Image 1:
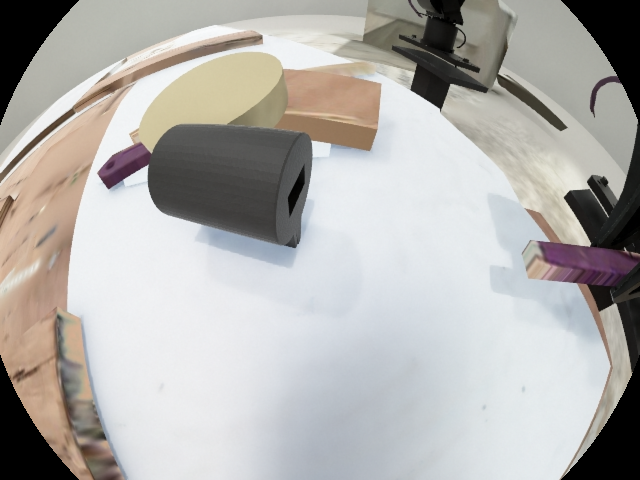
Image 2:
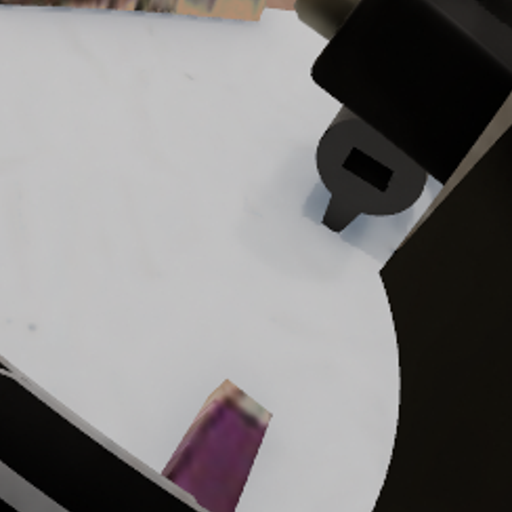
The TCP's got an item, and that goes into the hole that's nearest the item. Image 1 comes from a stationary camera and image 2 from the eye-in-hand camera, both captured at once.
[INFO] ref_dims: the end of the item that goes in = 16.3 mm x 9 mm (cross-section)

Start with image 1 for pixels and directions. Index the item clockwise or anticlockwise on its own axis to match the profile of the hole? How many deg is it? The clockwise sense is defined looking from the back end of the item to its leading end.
8.2° anticlockwise
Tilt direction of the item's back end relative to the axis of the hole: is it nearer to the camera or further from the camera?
nearer
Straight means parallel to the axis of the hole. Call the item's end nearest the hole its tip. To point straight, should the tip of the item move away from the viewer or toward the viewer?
toward
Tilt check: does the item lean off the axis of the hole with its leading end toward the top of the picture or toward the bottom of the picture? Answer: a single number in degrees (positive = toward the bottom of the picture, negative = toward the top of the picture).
9.2
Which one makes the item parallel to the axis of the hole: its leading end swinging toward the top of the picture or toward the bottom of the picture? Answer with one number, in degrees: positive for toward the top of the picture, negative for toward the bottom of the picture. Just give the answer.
9.2
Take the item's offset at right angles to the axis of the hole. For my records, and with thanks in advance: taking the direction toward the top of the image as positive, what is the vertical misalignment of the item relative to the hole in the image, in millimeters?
-2.1 mm
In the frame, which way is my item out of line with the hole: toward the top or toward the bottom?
bottom
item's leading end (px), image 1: (528, 259)
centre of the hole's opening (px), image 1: (297, 189)
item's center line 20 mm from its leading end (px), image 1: (558, 262)
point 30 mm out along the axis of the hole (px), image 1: (384, 210)
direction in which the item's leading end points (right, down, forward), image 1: [-0.96, -0.10, 0.26]
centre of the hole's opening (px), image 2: (369, 169)
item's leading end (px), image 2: (240, 404)
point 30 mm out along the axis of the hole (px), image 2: (341, 223)
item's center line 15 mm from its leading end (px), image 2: (218, 449)
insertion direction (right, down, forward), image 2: [0.42, -0.59, 0.69]
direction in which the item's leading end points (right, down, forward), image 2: [0.32, -0.46, 0.83]
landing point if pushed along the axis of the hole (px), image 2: (365, 176)
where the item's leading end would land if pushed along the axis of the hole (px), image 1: (297, 196)
